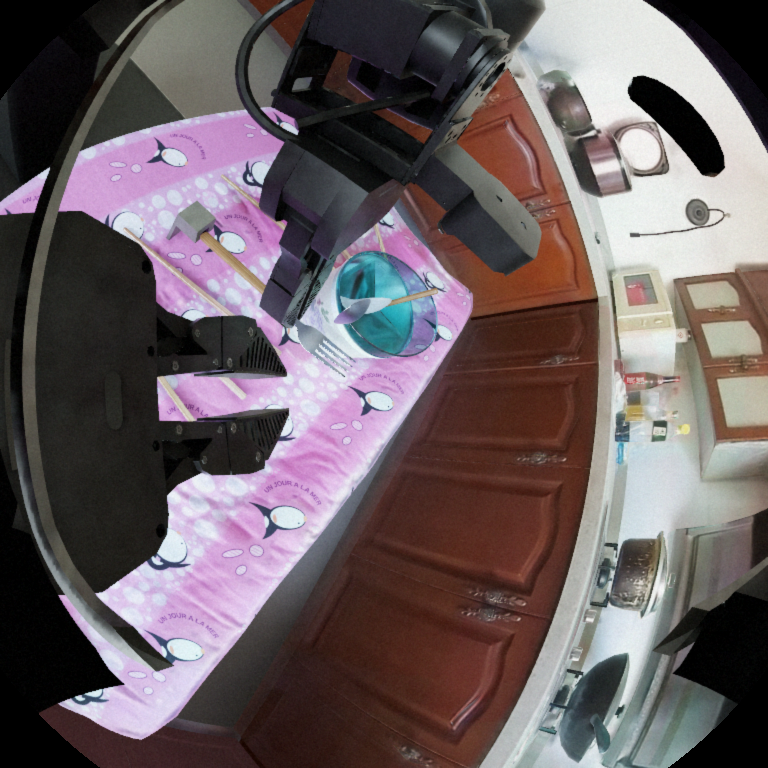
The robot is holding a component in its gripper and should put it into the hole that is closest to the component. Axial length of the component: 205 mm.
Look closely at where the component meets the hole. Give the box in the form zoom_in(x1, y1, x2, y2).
zoom_in(160, 200, 260, 300)
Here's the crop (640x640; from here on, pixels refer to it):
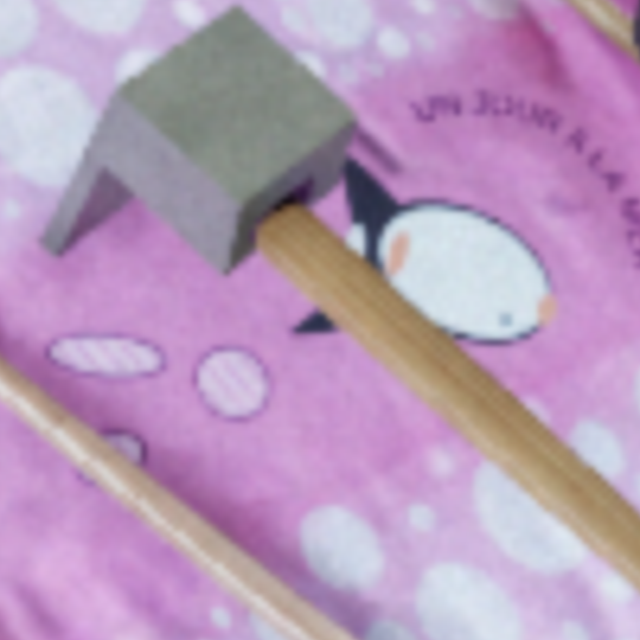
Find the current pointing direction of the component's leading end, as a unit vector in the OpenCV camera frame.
[-0.71, -0.65, -0.26]
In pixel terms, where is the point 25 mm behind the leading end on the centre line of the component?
(374, 314)
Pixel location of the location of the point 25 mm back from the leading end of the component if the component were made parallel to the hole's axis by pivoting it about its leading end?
(378, 317)
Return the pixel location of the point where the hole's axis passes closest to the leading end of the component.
(285, 211)
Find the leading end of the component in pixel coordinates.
(273, 220)
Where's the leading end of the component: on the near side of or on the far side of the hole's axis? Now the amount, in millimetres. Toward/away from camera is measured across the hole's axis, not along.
Unclear from this view: somewhere between 8 mm to the near side and 7 mm to the far side. I'd look again from closer, or from another side.
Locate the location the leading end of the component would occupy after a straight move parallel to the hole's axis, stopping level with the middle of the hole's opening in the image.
(271, 218)
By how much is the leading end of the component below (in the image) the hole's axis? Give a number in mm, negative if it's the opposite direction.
2
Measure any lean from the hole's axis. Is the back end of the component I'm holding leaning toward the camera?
Yes.
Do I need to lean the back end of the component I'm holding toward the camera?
No.
